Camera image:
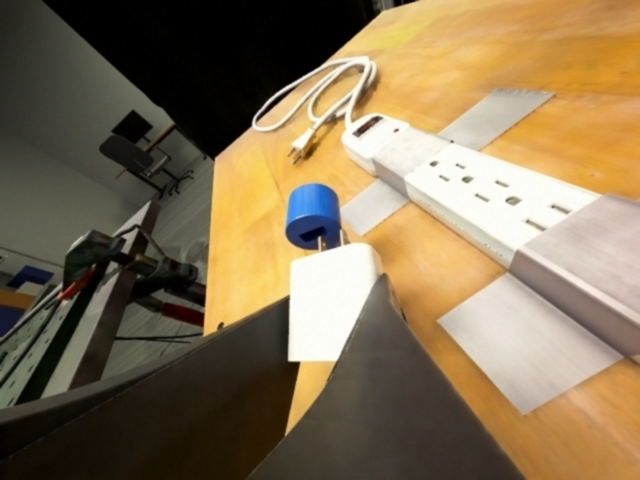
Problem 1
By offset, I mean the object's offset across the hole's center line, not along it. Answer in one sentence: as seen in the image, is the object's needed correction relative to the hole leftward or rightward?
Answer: Its needed correction is leftward.

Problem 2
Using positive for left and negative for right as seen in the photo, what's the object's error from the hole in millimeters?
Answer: -10.2 mm

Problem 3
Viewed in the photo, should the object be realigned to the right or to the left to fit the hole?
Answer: Left

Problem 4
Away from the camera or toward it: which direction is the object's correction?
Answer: Away from the camera.

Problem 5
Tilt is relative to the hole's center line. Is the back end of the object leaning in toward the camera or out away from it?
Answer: away

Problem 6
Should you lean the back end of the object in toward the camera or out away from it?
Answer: toward

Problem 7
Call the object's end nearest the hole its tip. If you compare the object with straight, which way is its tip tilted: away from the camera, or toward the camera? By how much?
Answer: Toward the camera, 8 degrees
